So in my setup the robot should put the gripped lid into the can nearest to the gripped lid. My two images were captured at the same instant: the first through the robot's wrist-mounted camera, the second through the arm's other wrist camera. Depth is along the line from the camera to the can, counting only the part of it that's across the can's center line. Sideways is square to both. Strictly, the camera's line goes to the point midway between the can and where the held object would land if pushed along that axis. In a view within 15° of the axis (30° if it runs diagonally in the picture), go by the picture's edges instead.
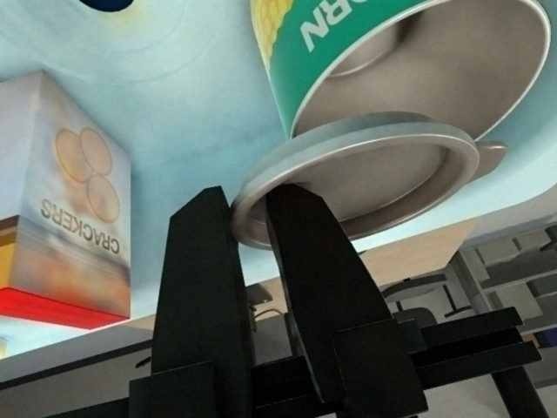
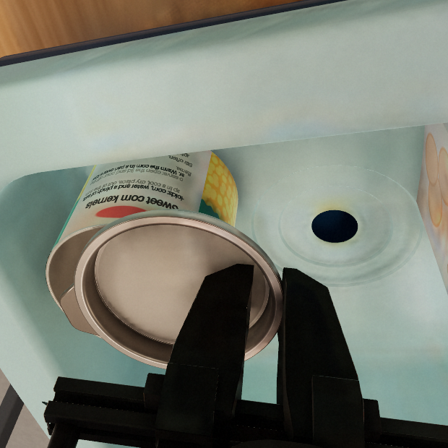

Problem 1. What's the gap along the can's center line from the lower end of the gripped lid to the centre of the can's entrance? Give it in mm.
4.8 mm
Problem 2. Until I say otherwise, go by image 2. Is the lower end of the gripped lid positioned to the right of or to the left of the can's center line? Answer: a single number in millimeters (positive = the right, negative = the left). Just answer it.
13.7
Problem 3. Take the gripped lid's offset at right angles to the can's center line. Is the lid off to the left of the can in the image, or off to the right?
It's off to the right.
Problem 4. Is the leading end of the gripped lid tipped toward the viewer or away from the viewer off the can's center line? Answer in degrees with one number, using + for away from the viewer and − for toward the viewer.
5
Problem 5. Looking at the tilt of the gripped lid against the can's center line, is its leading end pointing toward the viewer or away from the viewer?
Away
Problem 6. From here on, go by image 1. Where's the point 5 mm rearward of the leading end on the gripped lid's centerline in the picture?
(345, 197)
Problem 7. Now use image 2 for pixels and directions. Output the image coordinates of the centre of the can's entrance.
(133, 293)
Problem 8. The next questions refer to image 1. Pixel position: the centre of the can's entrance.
(410, 120)
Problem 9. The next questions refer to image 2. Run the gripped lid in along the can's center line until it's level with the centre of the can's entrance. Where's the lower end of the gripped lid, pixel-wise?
(184, 269)
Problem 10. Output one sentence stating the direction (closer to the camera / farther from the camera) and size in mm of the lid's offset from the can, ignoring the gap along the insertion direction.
The lid is 17.1 mm closer to the camera.
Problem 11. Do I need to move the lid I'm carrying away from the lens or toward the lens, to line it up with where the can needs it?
I need to move it away from the lens.
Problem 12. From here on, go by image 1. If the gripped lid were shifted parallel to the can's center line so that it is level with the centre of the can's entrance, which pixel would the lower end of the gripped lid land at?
(335, 166)
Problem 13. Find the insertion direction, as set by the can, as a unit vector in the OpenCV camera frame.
[-0.22, -0.86, 0.46]
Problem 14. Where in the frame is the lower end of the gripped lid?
(340, 180)
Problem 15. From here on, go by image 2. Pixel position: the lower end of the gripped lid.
(181, 280)
